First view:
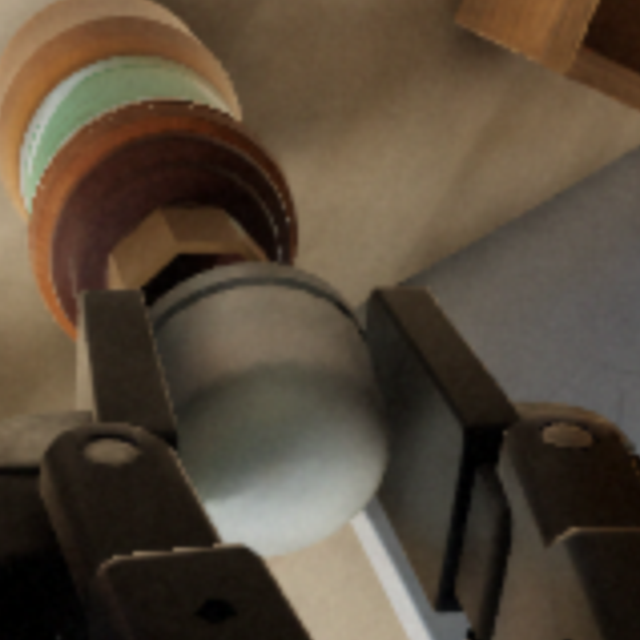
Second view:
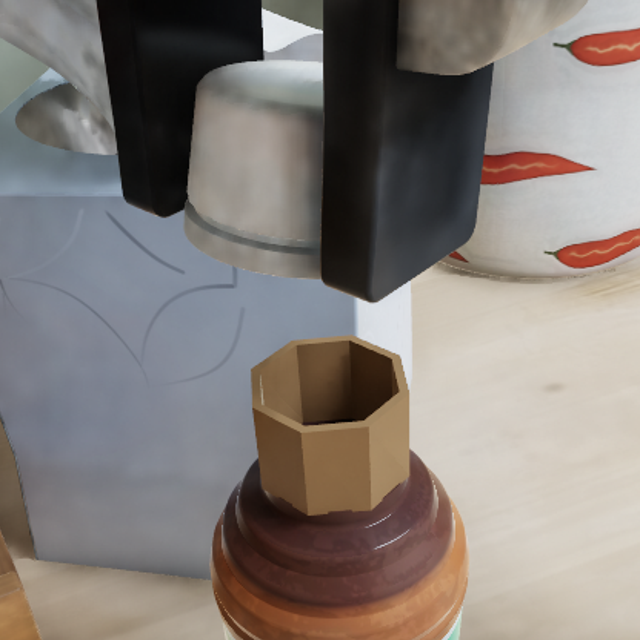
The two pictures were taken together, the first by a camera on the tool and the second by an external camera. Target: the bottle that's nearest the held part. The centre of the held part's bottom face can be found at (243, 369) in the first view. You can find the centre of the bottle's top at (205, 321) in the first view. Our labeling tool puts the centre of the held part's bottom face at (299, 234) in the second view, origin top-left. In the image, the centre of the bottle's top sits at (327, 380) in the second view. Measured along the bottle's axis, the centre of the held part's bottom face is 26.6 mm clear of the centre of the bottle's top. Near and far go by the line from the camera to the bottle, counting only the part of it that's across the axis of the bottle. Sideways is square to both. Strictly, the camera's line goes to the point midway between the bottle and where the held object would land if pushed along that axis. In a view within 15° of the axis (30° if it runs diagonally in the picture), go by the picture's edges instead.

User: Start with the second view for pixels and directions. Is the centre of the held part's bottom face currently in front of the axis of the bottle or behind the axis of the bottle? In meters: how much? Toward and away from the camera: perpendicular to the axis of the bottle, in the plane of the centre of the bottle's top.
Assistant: in front, 0.003 m

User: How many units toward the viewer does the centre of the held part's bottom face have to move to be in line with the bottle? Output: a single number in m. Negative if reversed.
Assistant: -0.003

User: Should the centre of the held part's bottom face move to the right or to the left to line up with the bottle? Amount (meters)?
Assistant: right, 0.002 m

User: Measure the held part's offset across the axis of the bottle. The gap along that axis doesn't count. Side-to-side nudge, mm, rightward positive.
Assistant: 2 mm

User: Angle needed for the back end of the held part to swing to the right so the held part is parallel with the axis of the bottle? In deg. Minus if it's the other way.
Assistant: -9

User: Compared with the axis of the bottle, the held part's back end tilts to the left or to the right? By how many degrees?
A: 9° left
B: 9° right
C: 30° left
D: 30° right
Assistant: B

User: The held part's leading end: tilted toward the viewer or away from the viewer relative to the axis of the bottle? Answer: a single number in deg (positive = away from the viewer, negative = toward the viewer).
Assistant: -8

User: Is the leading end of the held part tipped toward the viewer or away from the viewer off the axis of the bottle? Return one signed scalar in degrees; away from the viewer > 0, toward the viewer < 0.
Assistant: -8
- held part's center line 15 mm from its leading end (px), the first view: (265, 445)
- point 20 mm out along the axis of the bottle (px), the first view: (233, 378)
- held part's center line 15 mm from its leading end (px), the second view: (309, 118)
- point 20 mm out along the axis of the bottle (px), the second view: (320, 264)
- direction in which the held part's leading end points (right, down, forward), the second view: [-0.07, 0.87, 0.50]
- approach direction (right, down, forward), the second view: [0.09, 0.79, 0.61]
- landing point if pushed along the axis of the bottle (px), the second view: (312, 395)
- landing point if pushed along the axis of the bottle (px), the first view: (204, 293)
